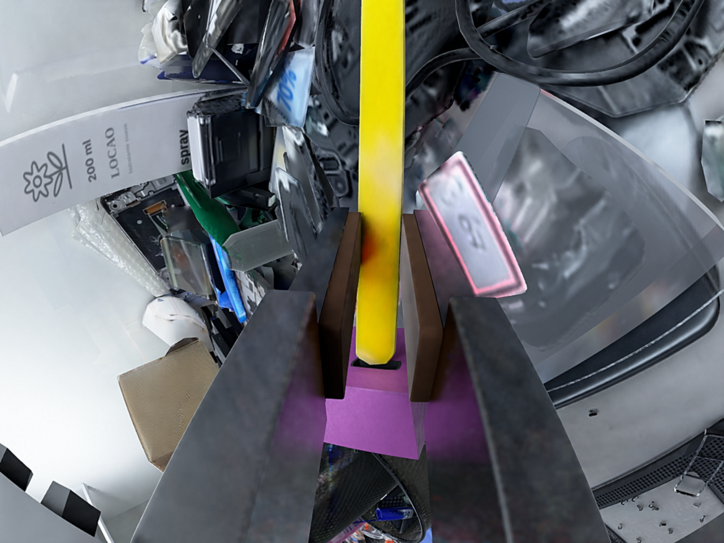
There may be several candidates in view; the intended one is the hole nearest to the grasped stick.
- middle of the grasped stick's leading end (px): [373, 364]
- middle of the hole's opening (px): [375, 364]
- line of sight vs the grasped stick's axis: 50°
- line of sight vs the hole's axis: 55°
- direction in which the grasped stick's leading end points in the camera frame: [-0.01, 0.91, 0.40]
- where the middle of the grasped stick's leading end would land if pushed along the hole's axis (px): [373, 364]
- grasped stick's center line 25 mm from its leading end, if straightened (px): [358, 291]

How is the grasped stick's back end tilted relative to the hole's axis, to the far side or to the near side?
near side

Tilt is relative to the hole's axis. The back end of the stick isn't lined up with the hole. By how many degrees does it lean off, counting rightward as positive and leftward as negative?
+10°

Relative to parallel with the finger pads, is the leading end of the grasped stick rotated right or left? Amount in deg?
0°

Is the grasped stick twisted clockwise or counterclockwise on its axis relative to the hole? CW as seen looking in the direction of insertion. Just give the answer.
counterclockwise

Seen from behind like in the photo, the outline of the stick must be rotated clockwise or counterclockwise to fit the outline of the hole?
clockwise
